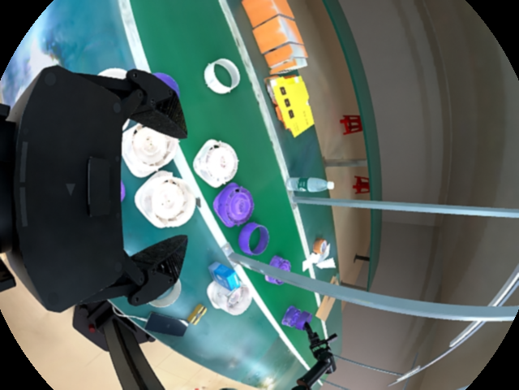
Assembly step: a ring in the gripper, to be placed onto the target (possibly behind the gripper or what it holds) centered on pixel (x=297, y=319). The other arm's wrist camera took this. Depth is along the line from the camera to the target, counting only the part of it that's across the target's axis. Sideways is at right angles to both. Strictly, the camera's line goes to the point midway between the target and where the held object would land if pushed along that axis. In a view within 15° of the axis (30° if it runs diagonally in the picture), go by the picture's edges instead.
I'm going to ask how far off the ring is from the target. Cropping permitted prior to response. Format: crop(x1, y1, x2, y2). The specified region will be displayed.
crop(240, 260, 340, 360)
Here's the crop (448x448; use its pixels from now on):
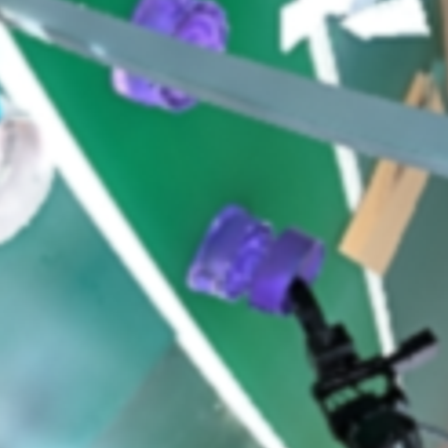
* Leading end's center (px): (273, 266)
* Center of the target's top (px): (259, 266)
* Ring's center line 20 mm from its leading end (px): (285, 271)
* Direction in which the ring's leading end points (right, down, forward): [-0.76, -0.11, 0.64]
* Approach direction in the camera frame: [-0.74, -0.05, 0.67]

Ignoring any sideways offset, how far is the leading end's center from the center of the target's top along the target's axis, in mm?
Can't tell exactly from this far: roughly 0 to 47 mm. A closer look would help.
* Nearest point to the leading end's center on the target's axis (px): (270, 271)
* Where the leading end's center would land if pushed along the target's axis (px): (262, 261)

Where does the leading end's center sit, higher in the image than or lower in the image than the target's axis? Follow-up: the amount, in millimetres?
Unclear from this view: probably between 23.0 mm higher and 2.0 mm higher. A closer look or another angle would help.

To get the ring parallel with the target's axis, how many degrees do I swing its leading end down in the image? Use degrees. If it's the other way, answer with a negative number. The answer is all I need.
1.1

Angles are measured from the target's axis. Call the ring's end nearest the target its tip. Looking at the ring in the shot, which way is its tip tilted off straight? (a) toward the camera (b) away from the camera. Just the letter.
a

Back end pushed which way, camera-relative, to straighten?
Toward the camera.
